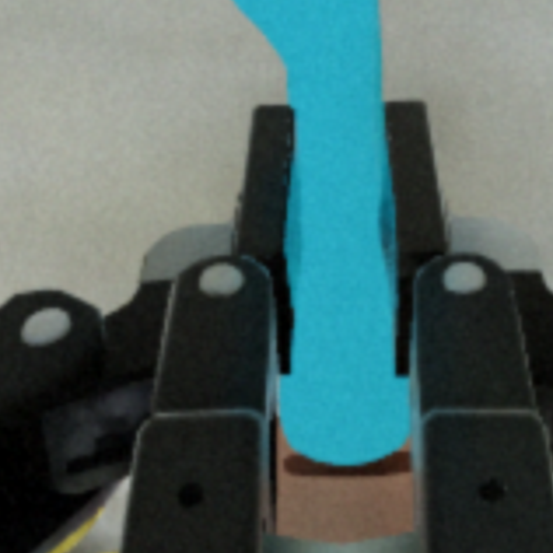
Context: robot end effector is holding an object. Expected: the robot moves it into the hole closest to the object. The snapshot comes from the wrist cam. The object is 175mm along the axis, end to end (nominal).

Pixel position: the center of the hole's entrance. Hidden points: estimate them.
(350, 464)

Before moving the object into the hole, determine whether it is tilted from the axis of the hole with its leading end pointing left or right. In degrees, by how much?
right, 0.4°

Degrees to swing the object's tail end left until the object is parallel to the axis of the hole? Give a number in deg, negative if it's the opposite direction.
-0.4

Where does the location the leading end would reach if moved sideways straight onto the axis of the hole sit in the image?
(350, 445)

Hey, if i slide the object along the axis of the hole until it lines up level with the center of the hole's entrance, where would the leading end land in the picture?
(348, 476)

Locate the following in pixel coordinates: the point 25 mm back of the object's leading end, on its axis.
(344, 369)

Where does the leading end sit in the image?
(348, 456)

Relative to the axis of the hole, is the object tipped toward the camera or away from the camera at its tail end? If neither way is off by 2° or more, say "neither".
toward

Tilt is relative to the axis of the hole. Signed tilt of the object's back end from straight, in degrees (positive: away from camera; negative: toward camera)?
-13.7°

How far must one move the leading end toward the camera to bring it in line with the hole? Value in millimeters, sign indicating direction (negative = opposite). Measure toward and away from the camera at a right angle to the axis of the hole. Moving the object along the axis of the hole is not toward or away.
-3
